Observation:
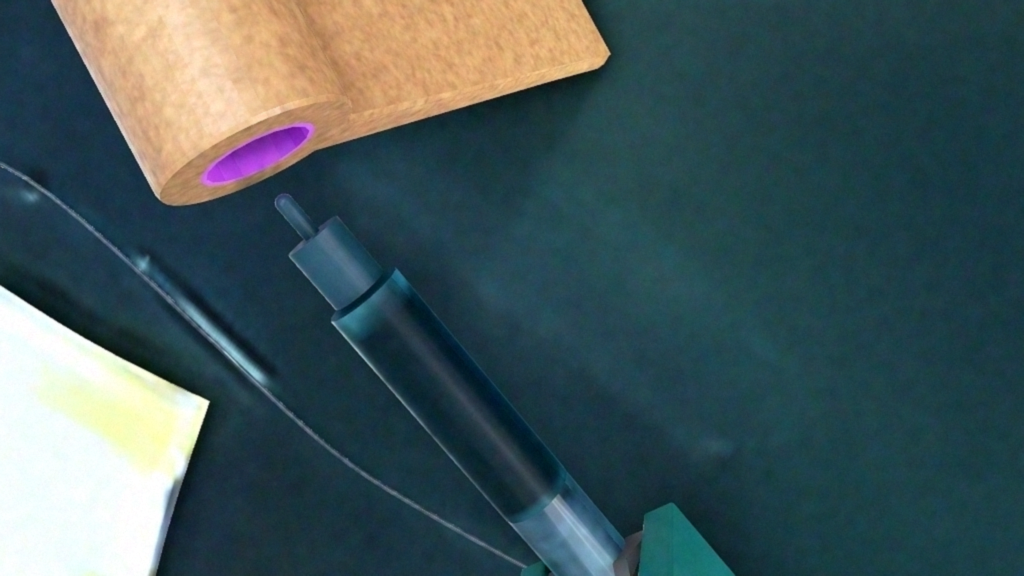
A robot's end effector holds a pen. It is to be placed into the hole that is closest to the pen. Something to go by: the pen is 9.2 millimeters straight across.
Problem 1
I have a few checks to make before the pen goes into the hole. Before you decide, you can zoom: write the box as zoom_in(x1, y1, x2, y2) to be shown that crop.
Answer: zoom_in(110, 100, 580, 570)
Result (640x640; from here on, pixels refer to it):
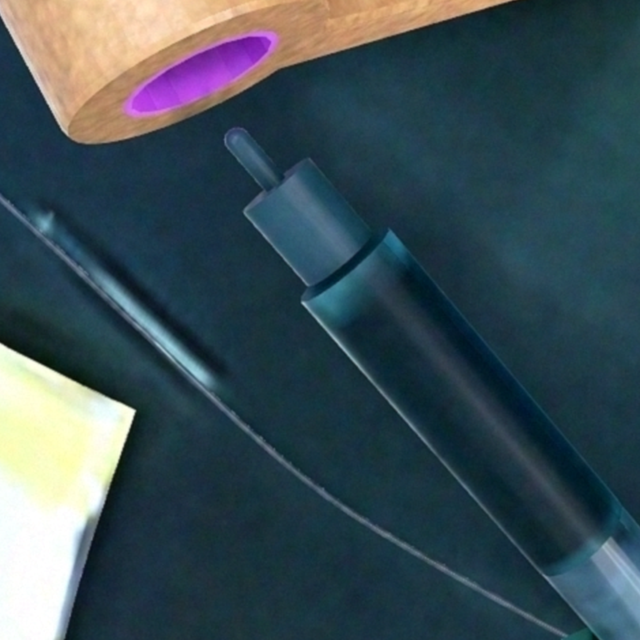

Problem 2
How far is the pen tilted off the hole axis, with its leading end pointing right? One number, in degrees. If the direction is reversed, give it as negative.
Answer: -12.6

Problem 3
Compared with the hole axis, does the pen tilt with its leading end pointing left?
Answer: yes

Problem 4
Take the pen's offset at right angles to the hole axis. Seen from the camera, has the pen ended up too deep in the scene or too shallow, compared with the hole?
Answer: Too deep

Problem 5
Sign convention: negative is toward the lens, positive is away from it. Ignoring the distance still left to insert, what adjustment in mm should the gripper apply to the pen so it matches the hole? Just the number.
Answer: -2

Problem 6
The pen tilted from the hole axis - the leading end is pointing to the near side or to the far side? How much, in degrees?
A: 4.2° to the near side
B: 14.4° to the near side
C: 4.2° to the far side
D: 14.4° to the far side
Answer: B

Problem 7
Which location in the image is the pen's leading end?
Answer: x=228, y=130

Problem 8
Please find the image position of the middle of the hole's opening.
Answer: x=202, y=74

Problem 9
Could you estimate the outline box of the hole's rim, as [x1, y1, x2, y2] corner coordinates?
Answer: [131, 36, 271, 111]

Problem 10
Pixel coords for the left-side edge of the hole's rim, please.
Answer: x=132, y=109

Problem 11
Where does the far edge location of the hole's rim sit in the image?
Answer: x=211, y=91

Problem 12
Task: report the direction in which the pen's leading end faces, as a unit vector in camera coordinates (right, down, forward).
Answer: [-0.61, -0.75, -0.26]

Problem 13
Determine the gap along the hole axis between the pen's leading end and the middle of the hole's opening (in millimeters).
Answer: 4

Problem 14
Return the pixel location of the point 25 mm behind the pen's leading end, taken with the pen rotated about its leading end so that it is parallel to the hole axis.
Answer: x=381, y=412

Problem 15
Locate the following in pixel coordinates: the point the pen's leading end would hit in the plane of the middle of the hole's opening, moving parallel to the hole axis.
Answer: x=202, y=81
